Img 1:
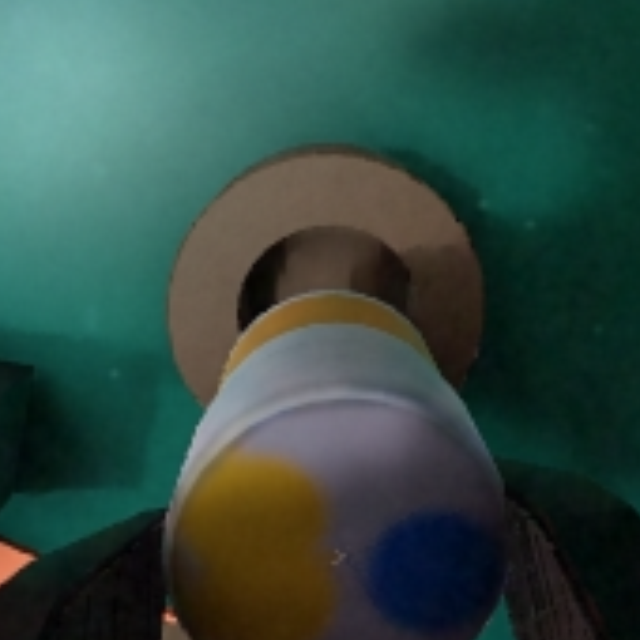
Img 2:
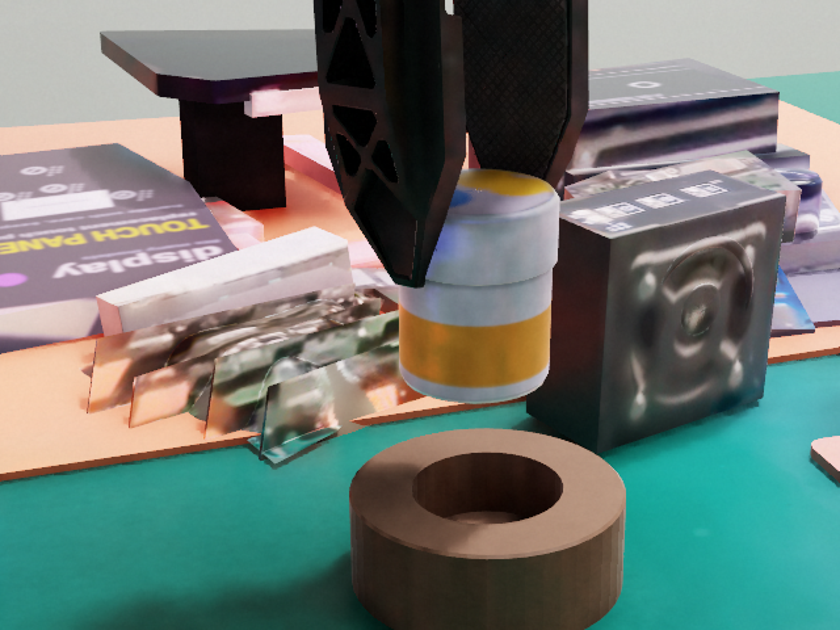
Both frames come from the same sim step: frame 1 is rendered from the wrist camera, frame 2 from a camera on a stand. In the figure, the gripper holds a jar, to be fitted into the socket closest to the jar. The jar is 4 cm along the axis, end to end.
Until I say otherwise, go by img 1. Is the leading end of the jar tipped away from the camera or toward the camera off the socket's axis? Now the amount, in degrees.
away, 1°

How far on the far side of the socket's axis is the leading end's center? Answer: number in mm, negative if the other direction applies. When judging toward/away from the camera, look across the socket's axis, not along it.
4

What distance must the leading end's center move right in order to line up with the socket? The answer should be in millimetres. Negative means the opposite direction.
0
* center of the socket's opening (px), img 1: [328, 311]
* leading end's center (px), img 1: [330, 389]
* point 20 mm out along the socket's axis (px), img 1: [329, 352]
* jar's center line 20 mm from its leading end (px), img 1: [331, 456]
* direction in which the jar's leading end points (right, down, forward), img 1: [-0.07, -0.07, 0.99]
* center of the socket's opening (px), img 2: [487, 486]
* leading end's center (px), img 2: [474, 373]
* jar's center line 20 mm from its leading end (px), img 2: [475, 282]
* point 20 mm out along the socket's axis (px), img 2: [487, 399]
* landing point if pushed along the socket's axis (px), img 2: [473, 481]
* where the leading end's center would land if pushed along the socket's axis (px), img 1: [329, 330]
